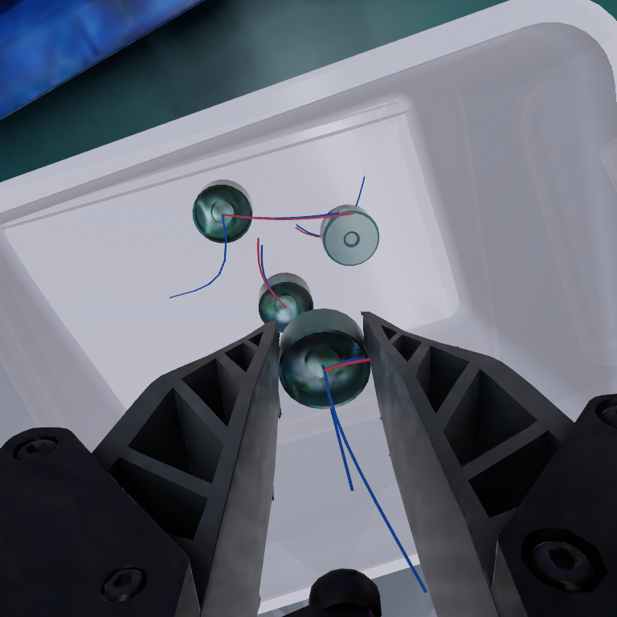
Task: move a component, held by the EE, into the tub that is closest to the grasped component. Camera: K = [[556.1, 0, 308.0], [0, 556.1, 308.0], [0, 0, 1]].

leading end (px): [322, 345]
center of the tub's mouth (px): [257, 385]
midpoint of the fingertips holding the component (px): [322, 349]
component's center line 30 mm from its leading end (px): [329, 423]
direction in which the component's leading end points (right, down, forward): [-0.02, -0.41, 0.91]
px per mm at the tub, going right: 4.2
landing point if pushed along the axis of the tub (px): [321, 343]
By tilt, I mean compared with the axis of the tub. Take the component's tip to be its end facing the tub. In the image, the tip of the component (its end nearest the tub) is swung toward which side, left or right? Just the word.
right
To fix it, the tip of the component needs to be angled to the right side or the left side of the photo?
It needs to be angled to the left side.
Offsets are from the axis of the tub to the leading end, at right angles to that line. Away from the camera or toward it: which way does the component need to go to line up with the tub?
away
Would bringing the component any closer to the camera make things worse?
Yes
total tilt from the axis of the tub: 4°
